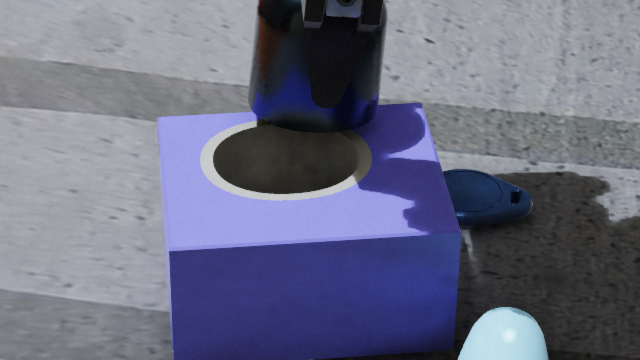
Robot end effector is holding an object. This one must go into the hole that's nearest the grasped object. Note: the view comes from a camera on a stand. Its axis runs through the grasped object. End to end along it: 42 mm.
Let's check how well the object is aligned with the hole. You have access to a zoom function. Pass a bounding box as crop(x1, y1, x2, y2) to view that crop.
crop(120, 0, 480, 360)
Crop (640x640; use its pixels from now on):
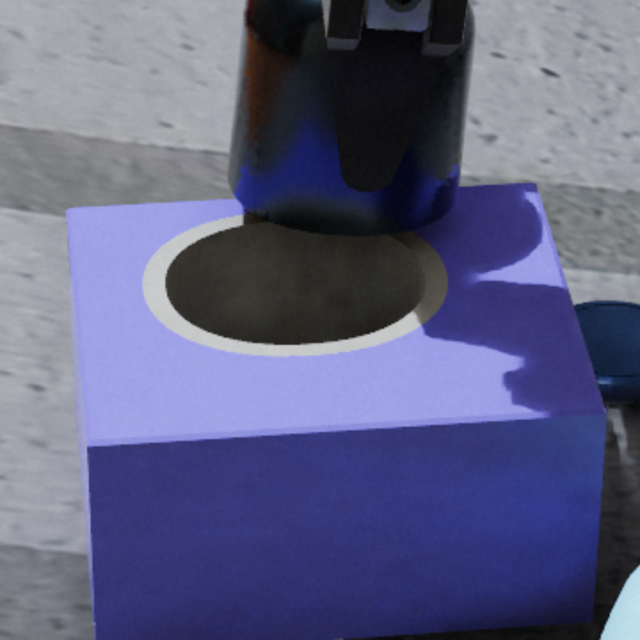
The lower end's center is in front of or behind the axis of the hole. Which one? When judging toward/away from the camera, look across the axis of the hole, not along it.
behind
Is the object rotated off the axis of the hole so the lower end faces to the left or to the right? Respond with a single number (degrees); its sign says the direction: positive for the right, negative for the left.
-5
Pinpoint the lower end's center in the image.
(342, 183)
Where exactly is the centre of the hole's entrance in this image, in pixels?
(295, 280)
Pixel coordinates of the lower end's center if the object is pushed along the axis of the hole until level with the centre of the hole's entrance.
(342, 215)
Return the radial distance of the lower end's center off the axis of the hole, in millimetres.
20.3 mm
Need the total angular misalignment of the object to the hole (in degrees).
5°
